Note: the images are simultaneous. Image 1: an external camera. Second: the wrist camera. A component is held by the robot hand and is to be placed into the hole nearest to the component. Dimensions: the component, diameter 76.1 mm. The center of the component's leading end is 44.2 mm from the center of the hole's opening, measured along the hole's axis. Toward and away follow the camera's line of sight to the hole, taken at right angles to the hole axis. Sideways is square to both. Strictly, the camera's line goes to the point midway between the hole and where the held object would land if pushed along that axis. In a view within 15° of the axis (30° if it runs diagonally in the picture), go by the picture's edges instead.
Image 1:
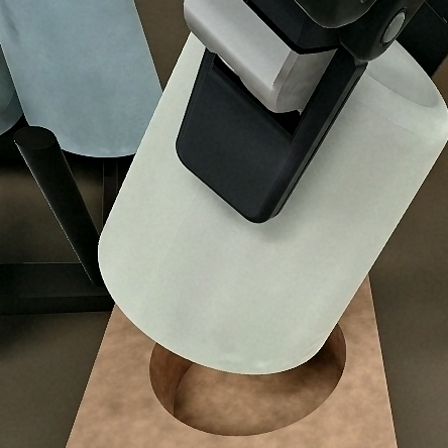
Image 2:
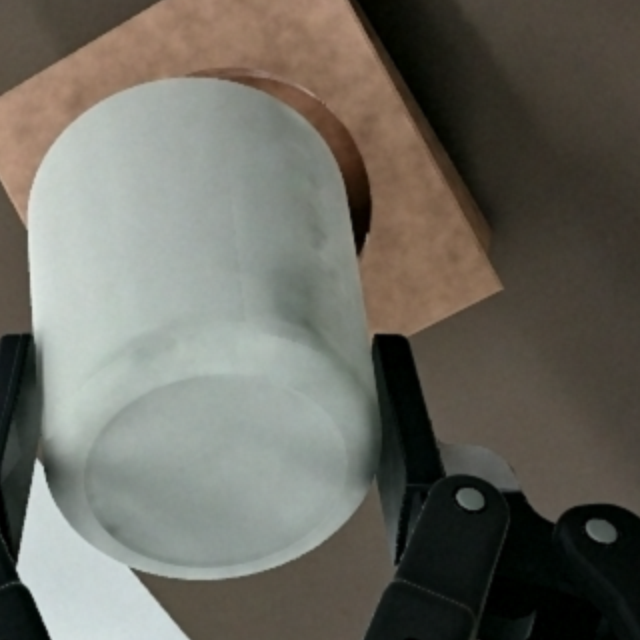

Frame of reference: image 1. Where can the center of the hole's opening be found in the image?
[252, 351]

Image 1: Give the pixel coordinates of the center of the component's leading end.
[231, 278]

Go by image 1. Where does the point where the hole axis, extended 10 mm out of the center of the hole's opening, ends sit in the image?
[248, 336]

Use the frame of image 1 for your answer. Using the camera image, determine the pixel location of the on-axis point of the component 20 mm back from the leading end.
[253, 237]

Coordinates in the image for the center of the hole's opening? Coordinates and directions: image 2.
[229, 209]

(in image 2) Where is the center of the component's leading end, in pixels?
[189, 226]

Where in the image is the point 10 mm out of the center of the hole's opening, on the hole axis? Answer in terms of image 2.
[224, 211]

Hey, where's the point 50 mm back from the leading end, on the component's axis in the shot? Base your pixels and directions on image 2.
[203, 355]

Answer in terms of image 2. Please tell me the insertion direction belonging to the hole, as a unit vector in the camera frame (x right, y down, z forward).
[0.14, -0.08, 0.99]

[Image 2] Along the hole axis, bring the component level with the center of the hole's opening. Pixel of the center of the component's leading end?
[217, 214]

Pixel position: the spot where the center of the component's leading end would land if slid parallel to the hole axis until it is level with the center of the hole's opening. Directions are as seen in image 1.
[250, 358]

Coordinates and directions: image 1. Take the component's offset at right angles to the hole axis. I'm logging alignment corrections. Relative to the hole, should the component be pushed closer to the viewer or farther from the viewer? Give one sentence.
It should be pushed farther from the viewer.

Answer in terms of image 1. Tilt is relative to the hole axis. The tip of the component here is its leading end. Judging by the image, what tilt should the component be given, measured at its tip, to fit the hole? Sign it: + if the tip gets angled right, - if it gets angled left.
28°

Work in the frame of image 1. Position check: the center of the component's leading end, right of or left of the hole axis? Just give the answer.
left

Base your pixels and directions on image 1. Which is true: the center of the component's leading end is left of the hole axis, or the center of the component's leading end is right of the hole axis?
left
